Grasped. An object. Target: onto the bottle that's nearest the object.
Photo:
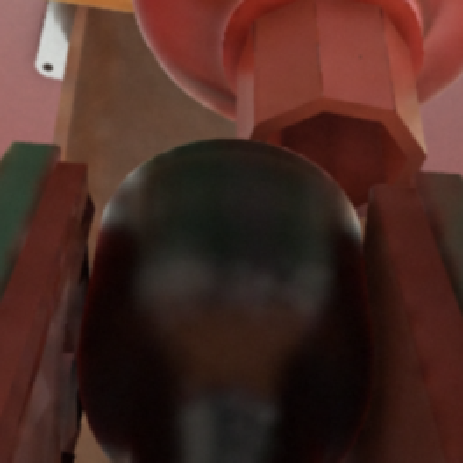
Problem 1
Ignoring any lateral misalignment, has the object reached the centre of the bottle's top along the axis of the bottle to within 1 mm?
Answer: no
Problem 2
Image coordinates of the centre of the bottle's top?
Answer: (331, 165)
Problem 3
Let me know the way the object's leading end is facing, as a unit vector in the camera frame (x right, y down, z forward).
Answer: [0.02, -0.51, 0.86]
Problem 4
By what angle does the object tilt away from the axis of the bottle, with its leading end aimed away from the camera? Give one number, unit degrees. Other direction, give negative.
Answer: 12
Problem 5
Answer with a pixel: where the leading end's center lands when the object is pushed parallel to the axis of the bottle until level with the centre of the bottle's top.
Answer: (230, 165)
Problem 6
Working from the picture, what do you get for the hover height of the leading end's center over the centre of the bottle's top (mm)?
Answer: 7.8 mm
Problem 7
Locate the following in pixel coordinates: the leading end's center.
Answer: (230, 244)
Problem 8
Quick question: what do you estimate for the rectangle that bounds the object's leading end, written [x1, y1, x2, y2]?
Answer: [100, 134, 361, 341]
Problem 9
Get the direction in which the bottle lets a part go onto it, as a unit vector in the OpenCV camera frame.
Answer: [0.01, -0.68, 0.73]
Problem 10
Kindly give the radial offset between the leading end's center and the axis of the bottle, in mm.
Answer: 7.8 mm
